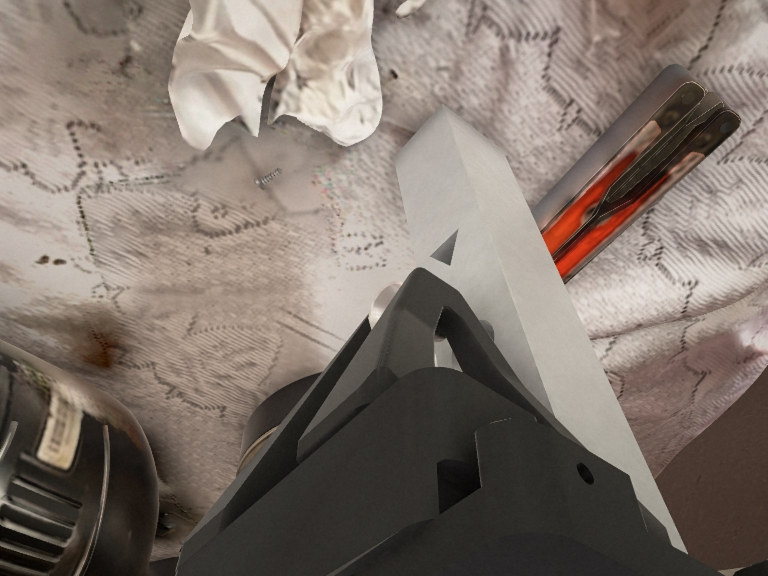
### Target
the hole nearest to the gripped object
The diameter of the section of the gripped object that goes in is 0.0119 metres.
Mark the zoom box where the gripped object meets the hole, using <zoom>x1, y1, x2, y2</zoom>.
<zoom>410, 300, 530, 420</zoom>
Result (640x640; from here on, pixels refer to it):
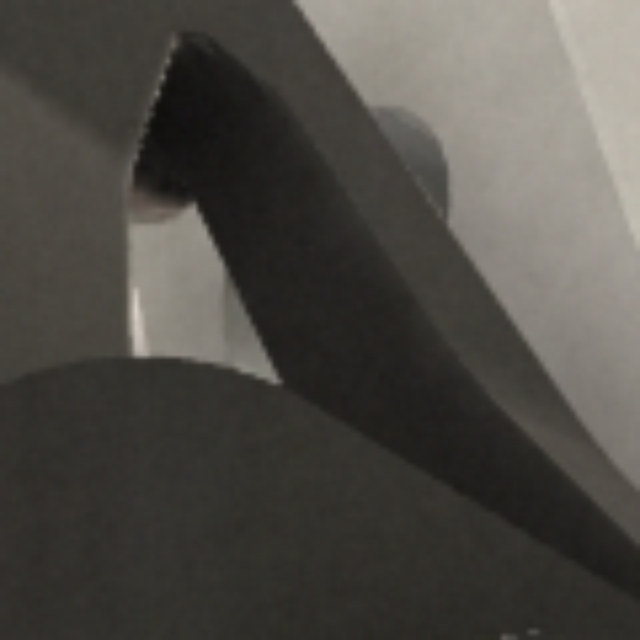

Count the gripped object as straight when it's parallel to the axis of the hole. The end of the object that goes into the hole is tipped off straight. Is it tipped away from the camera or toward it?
away

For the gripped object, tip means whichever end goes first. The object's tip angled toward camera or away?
away

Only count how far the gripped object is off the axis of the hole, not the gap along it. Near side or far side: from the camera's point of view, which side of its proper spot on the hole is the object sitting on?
Near side

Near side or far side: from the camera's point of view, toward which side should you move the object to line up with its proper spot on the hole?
Far side

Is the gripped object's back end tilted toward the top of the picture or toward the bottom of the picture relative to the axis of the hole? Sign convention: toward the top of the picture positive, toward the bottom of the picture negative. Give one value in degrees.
-6

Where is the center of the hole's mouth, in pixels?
(332, 249)

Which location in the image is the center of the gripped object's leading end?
(171, 168)

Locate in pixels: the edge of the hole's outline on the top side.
(409, 110)

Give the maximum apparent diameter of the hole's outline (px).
318 px

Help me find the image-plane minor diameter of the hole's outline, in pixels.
194 px

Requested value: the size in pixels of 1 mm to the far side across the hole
12.1

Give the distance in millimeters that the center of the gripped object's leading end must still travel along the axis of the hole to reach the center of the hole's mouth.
12 mm

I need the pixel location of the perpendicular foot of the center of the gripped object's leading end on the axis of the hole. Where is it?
(159, 153)

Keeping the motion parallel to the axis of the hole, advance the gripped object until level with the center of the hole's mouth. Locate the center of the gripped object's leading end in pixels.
(345, 264)
